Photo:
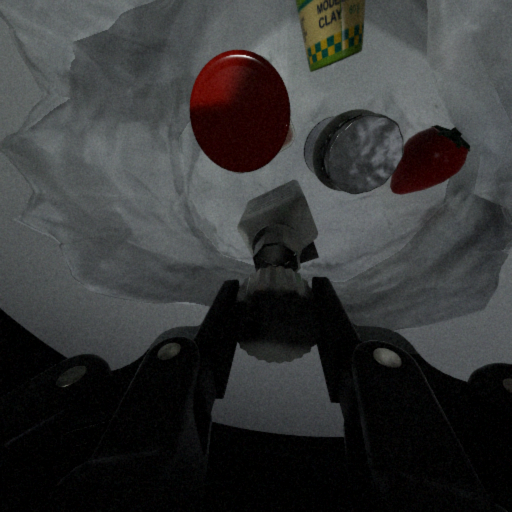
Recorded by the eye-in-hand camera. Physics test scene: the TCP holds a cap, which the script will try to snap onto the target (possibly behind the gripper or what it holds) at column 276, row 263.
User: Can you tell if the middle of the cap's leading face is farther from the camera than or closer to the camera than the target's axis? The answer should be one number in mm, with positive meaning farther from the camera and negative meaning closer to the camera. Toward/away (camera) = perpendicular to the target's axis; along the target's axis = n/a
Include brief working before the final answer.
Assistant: Leading end at (275, 300), target at (276, 263)
Gap along the axis ≈ 30.7 mm
Pushed straight on, it lands at (275, 263)
Its miss has a component of 0.3 px closer to the camera
Scale that way ≈ 1.5 px/mm
Offset = 0.3 / 1.5 = 0.2 mm
So: -0.2

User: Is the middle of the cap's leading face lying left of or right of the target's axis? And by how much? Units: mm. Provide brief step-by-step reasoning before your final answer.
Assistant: Leading end at (275, 300), target at (276, 263)
Gap along the axis ≈ 30.7 mm
Pushed straight on, it lands at (275, 263)
Its miss has a component of 1.2 px left
Scale that way ≈ 1.78 px/mm
Offset = 1.2 / 1.78 = 0.7 mm
So: 0.7 mm left

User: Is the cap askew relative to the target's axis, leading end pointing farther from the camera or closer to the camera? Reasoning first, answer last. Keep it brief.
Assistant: If it were straight, the cap would be seen about 42° from end-on
It's seen about 31° from end-on
Its tail end leans 42 - 31 = 11° closer to the camera, so its leading end points farther from the camera
So: farther
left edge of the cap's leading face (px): (237, 299)
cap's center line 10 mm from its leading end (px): (275, 313)
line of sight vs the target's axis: 32°
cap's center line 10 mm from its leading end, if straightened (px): (274, 318)
